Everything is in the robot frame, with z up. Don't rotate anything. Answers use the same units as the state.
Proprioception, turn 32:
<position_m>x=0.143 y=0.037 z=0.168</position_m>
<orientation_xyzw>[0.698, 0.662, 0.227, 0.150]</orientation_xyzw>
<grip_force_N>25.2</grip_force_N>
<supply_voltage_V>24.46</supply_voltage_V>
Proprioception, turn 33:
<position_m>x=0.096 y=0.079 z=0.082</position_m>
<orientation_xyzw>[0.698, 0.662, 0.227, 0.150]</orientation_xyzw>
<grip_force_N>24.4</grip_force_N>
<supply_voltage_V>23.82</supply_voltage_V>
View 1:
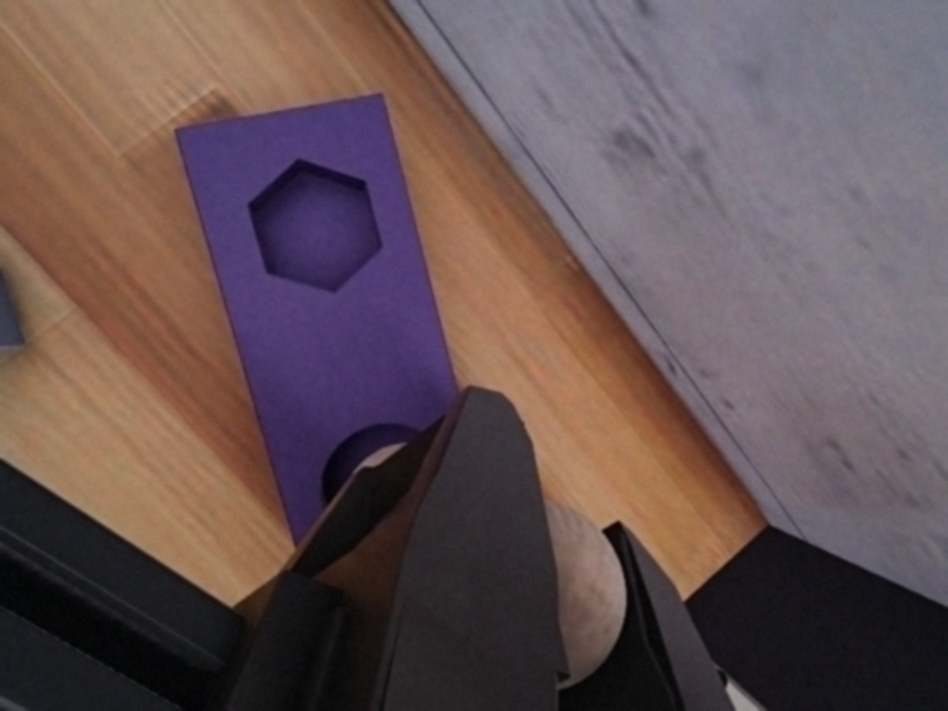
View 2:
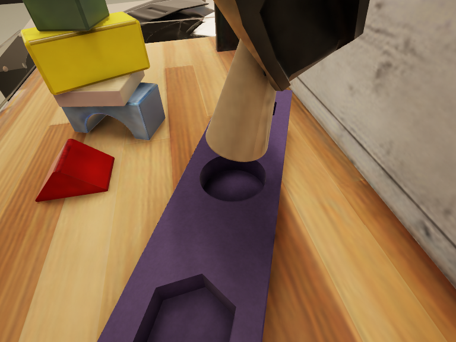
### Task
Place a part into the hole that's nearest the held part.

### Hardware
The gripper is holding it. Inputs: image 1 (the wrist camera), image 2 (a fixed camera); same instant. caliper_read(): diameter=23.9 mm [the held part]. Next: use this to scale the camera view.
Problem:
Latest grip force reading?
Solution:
24.4 N
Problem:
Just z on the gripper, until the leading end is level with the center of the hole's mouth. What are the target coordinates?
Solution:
x=0.096 y=0.079 z=0.064
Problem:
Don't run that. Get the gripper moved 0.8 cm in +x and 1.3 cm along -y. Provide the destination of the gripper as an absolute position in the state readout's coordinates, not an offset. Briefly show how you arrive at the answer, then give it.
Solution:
Now at x=0.096 y=0.079 z=0.082
Move by x=0.008 y=-0.013 z=0.000
x: 0.096 + 0.008 = 0.104
y: 0.079 - 0.013 = 0.066
z: 0.082 + 0.000 = 0.082
So: x=0.104 y=0.066 z=0.082
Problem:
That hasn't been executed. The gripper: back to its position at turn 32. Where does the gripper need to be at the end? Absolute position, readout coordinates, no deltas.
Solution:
x=0.143 y=0.037 z=0.168
